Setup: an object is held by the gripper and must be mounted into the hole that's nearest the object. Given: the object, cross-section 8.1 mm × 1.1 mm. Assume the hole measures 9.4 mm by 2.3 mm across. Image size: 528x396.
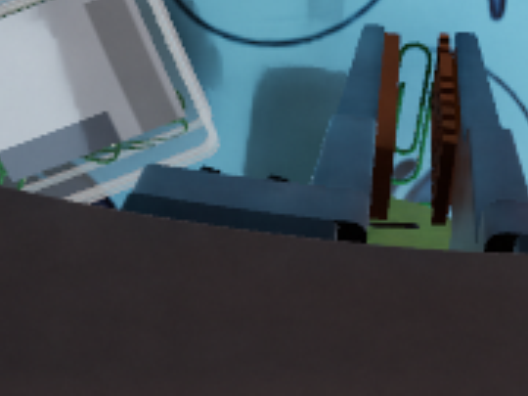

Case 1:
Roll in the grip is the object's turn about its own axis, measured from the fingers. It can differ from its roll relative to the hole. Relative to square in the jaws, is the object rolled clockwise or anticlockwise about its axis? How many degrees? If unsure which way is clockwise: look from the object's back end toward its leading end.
Hard to tell from this view: somewhere between 16° clockwise and 17° anticlockwise. I'd look again from closer, or from another side.

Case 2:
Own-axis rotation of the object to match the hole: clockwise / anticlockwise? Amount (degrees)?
Hard to tell from this view: probably between 6° anticlockwise and 39° anticlockwise. A closer look or another angle would help.

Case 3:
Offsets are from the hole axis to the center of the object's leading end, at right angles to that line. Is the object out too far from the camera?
No

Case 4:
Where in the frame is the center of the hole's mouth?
[393, 225]

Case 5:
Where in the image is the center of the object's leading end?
[396, 184]

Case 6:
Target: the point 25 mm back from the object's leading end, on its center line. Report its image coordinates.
[417, 64]

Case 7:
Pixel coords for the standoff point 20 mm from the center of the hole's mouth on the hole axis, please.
[410, 133]

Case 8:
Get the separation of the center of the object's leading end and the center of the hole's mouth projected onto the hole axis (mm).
10.1 mm

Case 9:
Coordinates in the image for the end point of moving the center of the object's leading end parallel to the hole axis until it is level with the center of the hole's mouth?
[388, 230]

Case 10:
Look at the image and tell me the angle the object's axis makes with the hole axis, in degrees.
3°
